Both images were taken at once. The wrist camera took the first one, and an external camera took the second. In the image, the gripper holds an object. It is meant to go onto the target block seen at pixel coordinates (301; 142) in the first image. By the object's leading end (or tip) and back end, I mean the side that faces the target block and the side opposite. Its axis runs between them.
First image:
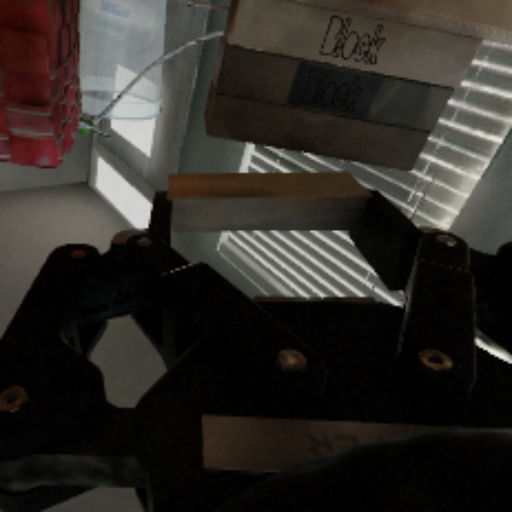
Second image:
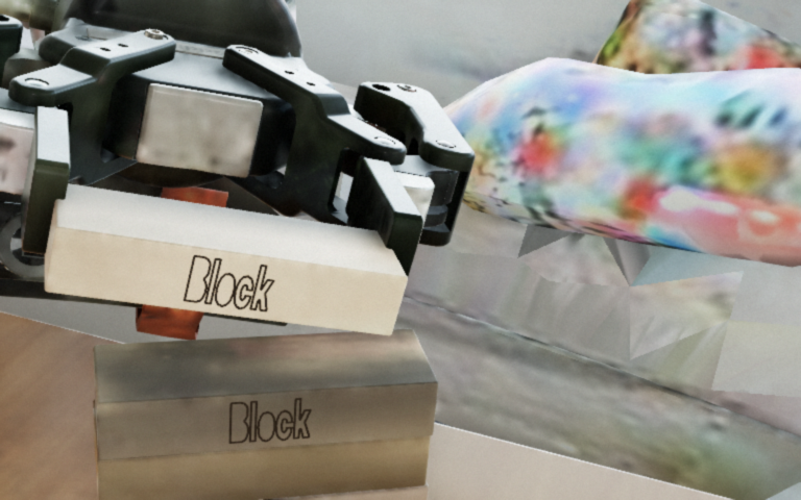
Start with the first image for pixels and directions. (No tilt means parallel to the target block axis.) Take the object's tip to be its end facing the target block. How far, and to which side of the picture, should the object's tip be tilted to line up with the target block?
11° to the right
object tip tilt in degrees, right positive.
-11
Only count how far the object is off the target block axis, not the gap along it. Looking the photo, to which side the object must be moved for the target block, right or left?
Right
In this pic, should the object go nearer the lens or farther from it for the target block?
Farther
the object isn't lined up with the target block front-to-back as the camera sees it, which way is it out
forward, toward the camera
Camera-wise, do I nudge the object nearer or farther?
farther
